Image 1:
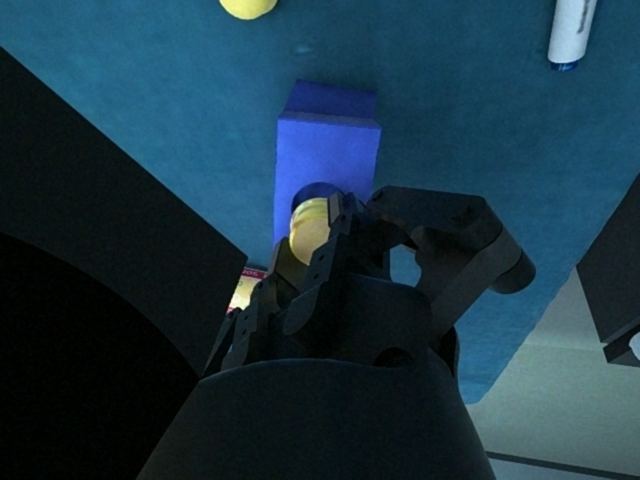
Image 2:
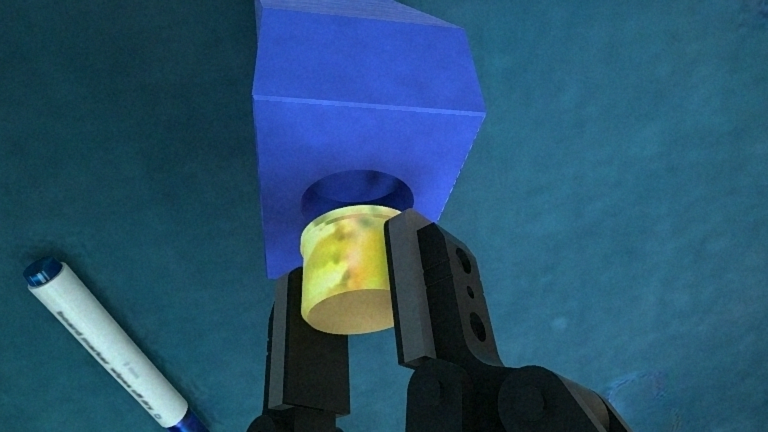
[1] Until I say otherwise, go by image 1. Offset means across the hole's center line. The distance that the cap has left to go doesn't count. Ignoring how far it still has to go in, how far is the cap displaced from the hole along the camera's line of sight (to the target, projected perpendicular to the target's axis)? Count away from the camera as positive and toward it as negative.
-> +3.7 mm
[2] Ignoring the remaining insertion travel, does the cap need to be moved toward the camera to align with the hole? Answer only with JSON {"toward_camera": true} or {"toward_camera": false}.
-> {"toward_camera": true}
